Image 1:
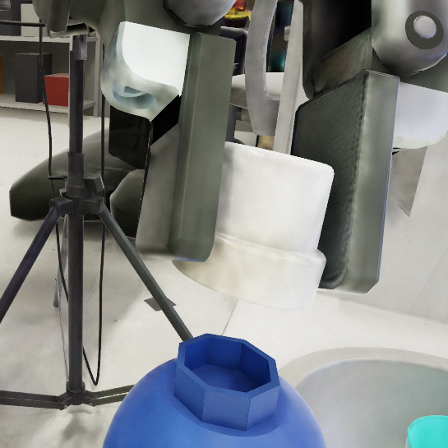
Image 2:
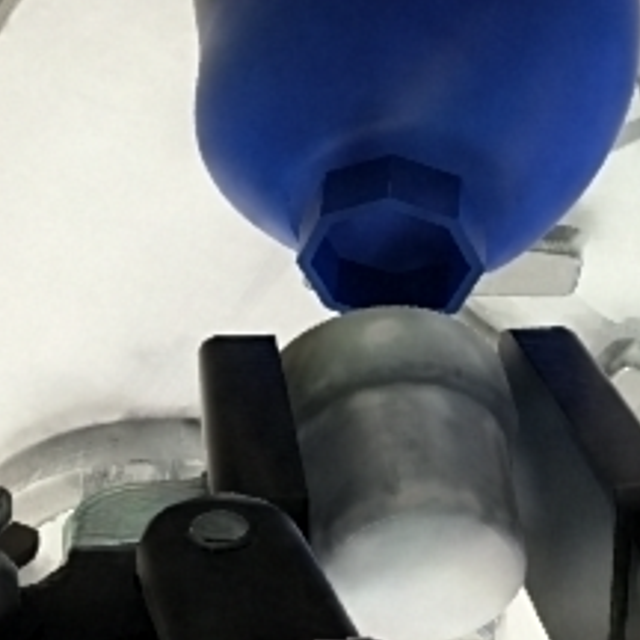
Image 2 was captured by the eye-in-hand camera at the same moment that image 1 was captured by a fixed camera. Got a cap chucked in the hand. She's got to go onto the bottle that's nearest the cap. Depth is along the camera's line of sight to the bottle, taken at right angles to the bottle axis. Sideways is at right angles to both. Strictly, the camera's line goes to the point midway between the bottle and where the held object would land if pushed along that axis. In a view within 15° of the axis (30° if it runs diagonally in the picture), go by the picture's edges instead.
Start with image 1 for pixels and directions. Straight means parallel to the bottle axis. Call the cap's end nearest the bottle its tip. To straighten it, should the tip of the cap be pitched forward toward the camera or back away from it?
The tip should be pitched back away from the camera.

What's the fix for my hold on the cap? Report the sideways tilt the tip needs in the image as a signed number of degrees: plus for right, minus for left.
7.8°
